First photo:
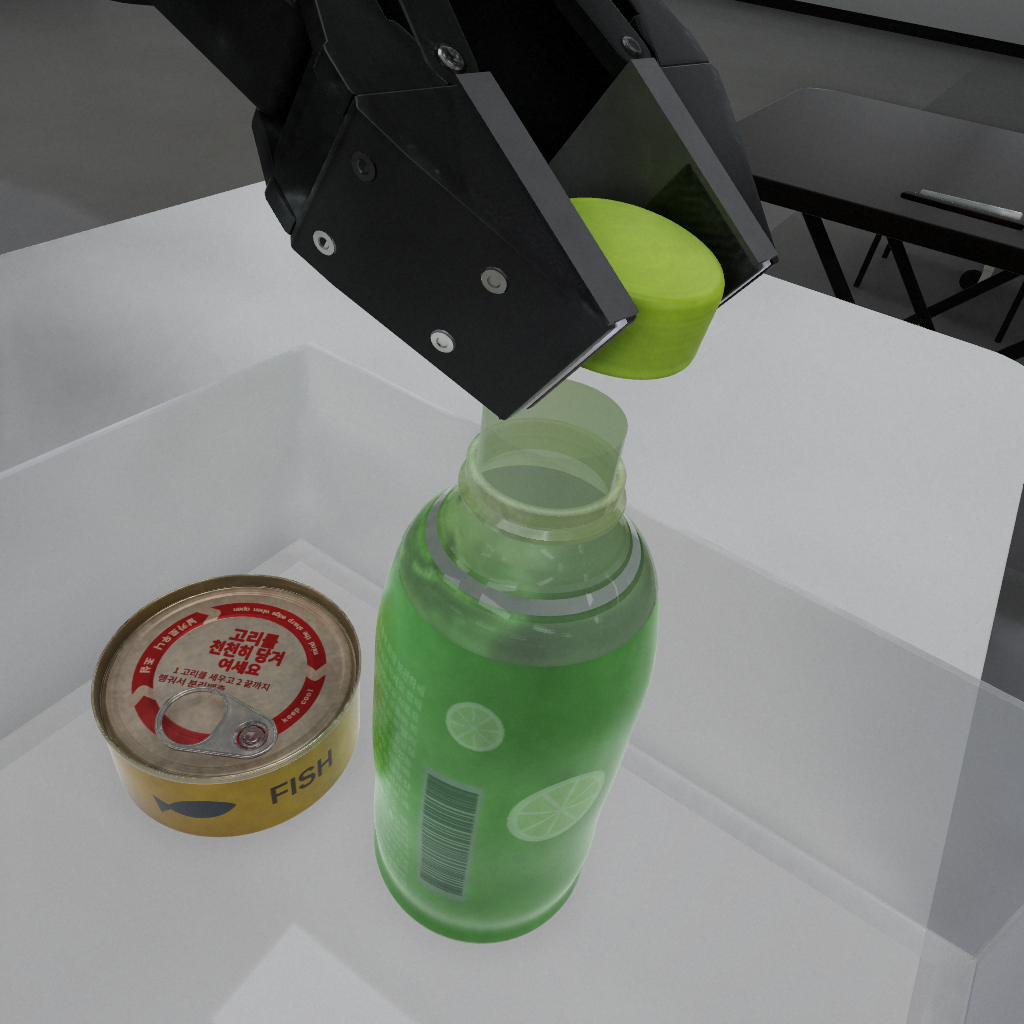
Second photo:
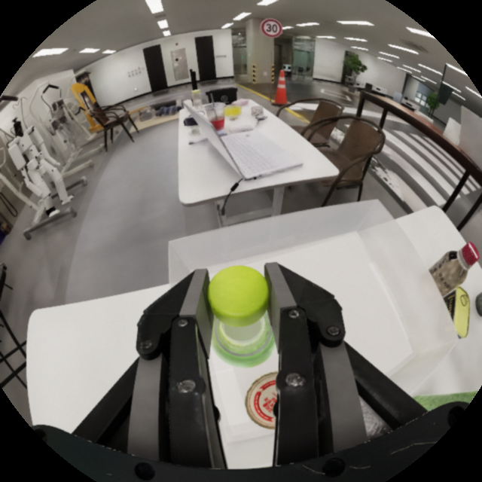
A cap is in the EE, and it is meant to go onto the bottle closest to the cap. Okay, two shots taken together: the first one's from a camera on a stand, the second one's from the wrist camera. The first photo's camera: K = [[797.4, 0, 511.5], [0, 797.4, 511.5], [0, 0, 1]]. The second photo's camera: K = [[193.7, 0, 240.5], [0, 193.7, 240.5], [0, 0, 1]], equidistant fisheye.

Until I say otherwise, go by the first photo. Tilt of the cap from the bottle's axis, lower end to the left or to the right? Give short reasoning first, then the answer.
Lower end at (605, 317)
10 mm back along its center line: (627, 259)
If it were straight, that would be at (618, 254)
The difference has a component of 9.7 px to the right
At about 6.88 px/mm, that's 9.7 / 6.88 = 1.4 mm
Its tail end leans asin(1.4 / 10) = 8° that way, so its lower end points to the left
=> Left

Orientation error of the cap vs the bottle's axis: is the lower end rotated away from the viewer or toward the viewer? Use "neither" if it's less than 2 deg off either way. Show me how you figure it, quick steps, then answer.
If it were straight, the cap would be seen about 65° from end-on
It's seen about 60° from end-on
Its tail end leans 65 - 60 = 5° toward the viewer, so its lower end points away from the viewer
=> Away

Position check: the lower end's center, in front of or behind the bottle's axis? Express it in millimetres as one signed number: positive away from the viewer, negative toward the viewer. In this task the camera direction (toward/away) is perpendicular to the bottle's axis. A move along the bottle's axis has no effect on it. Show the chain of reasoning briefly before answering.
The first photo: lower end at (605, 317), bottle at (555, 414)
The second photo: lower end at (239, 300), bottle at (241, 320)
Let g be the gap along the axis, d the offset away from the first photo's camera, and s the offset to the right in the first photo
s ≈ 4.9 mm
In the first photo it looks 16.0 mm out along the axis: 0.84 g + 0.54 d - 0.01 s = 16.0
In the second photo it looks 0.6 mm across the axis (right is positive): -0.87 d - 0.49 s = 0.6
Solving: g = 21.3 mm, d = -3.4 mm
=> -3.4
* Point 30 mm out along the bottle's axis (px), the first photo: (585, 248)
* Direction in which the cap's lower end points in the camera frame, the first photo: [-0.24, 0.66, 0.71]
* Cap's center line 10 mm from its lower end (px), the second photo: (237, 290)
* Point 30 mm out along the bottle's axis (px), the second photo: (239, 306)
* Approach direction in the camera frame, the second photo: [0.04, 0.59, 0.81]
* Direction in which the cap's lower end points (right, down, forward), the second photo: [0.06, 0.72, 0.69]
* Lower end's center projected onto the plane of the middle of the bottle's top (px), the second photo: (241, 311)
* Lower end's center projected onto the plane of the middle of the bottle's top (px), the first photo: (581, 430)

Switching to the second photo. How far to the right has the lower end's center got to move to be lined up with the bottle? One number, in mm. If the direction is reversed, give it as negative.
+0.4
